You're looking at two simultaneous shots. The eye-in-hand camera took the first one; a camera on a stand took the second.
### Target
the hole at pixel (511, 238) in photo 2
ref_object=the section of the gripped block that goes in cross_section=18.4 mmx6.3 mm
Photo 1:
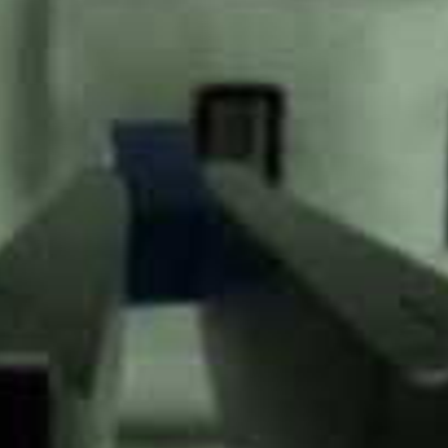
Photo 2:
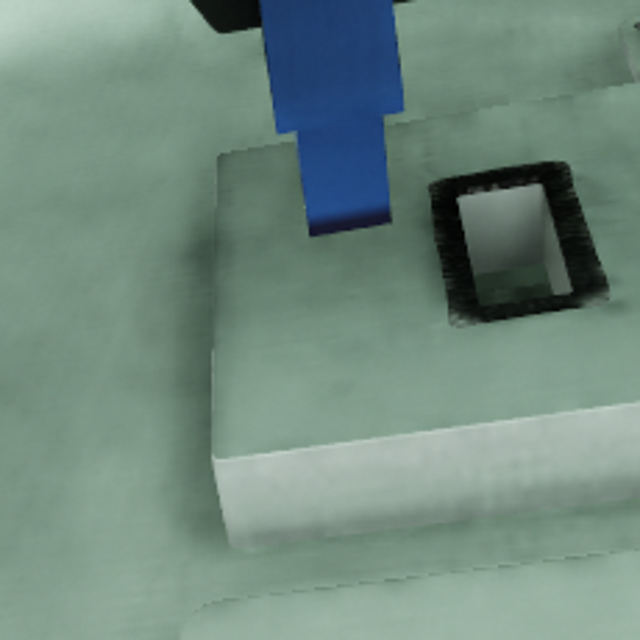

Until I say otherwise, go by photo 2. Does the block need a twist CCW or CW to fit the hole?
It needs a 3° twist CW.
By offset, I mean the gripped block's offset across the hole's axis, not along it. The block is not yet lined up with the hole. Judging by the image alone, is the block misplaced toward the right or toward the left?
Toward the left
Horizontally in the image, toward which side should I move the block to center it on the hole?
The right.
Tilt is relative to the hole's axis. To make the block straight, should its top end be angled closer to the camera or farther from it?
It should be angled farther from the camera.
